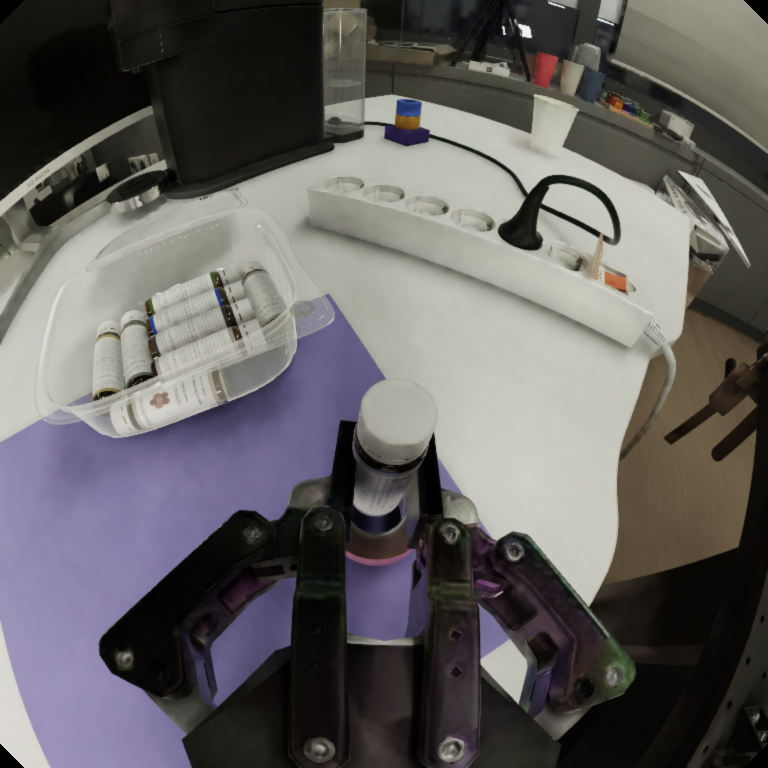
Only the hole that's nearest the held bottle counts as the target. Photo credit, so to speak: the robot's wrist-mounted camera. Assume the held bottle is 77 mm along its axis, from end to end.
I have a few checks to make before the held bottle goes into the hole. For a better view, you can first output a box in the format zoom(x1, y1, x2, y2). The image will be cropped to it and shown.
zoom(280, 400, 470, 590)
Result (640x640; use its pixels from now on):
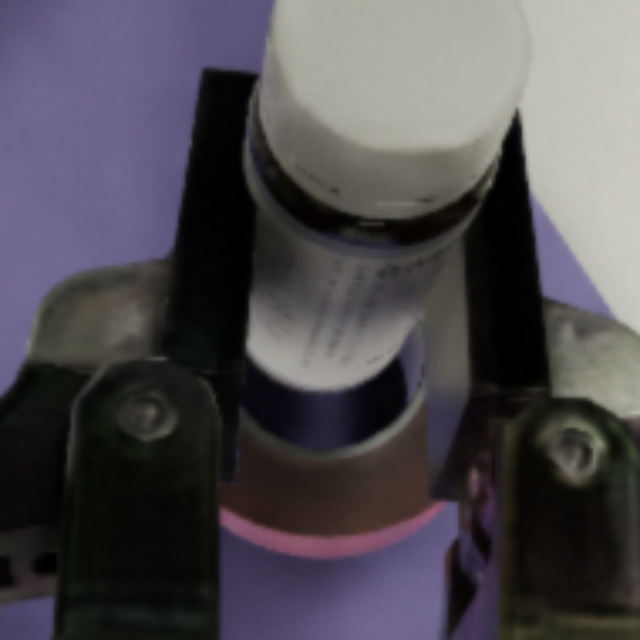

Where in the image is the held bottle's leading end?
(318, 314)

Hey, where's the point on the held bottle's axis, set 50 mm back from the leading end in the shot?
(363, 167)

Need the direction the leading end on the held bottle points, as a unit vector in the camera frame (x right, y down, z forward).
[-0.11, 0.56, 0.82]

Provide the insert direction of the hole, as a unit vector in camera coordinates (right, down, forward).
[-0.05, 0.56, 0.83]

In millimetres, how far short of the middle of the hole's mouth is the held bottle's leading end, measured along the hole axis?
2.4 mm

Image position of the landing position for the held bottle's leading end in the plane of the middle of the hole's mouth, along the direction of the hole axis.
(318, 319)

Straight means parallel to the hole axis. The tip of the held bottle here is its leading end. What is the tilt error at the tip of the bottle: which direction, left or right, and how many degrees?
Left, 4°

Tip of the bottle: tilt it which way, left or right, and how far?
4° to the right

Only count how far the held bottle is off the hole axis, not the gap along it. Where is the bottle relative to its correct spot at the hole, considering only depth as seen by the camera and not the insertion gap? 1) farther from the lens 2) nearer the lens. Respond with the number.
1

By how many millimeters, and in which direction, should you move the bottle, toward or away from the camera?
4.8 mm toward the camera

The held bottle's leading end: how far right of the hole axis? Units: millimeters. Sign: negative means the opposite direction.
-1.6

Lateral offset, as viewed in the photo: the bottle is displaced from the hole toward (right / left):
Left
